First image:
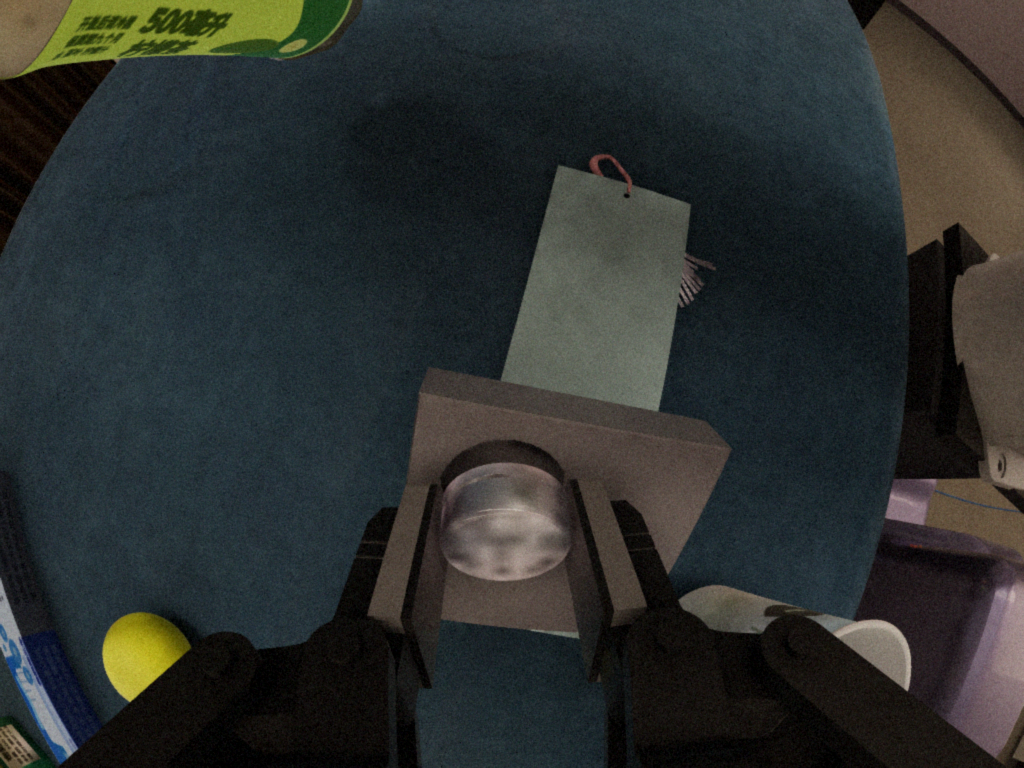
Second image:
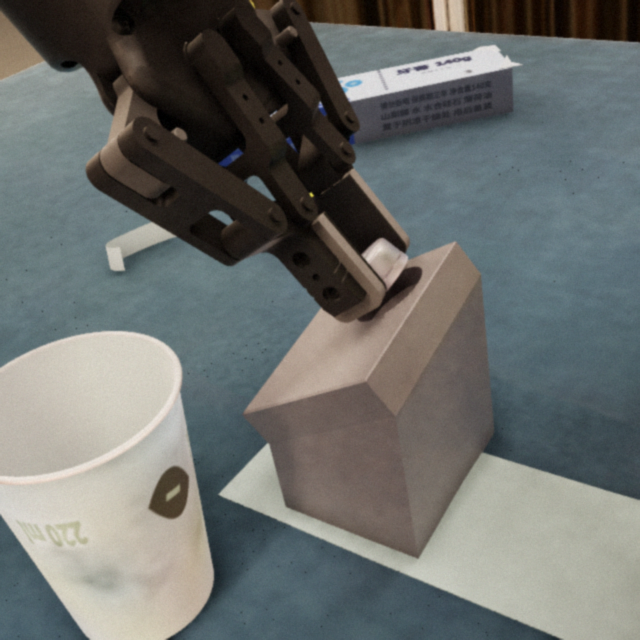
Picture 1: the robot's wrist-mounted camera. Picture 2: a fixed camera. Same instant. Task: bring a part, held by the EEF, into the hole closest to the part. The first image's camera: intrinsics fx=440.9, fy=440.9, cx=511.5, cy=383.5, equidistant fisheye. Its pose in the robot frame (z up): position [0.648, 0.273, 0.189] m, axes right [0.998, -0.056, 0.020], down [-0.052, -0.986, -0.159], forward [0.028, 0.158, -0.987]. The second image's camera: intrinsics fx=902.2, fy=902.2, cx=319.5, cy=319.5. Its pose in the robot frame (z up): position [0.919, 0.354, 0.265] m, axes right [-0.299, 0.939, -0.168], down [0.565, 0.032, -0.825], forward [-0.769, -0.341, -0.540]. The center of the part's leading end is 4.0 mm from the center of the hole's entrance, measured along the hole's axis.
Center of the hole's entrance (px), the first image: (503, 497)
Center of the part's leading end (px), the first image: (504, 505)
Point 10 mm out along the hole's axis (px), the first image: (504, 524)
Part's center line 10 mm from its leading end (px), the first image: (505, 542)
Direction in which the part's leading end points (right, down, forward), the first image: [-0.03, -0.57, 0.82]
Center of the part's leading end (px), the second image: (383, 285)
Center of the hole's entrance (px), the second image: (388, 293)
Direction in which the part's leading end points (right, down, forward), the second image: [0.76, 0.63, 0.14]
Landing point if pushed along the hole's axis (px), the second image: (389, 293)
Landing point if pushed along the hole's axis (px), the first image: (504, 495)
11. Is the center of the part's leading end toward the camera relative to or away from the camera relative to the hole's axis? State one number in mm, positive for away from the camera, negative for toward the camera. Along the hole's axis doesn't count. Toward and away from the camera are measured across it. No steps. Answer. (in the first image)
-0.5
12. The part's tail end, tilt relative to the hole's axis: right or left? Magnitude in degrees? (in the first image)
Left, 1°
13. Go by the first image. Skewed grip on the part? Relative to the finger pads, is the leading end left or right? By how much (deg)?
0°
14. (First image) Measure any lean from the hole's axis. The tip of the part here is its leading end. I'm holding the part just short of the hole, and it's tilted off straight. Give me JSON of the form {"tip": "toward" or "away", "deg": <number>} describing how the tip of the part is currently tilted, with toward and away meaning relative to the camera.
{"tip": "toward", "deg": 13}
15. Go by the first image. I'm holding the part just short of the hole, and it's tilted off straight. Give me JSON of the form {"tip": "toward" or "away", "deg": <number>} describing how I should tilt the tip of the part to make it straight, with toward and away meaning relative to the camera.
{"tip": "away", "deg": 13}
